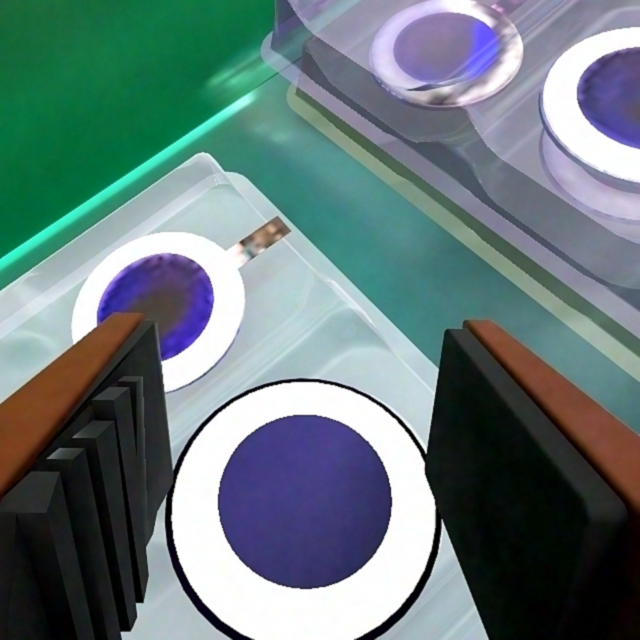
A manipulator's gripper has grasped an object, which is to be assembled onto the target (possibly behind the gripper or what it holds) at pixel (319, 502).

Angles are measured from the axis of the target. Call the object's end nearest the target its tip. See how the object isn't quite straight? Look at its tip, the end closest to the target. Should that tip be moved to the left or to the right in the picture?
Right

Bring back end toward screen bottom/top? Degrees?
Toward screen bottom, 17°

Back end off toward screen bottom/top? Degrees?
Toward screen top, 17°
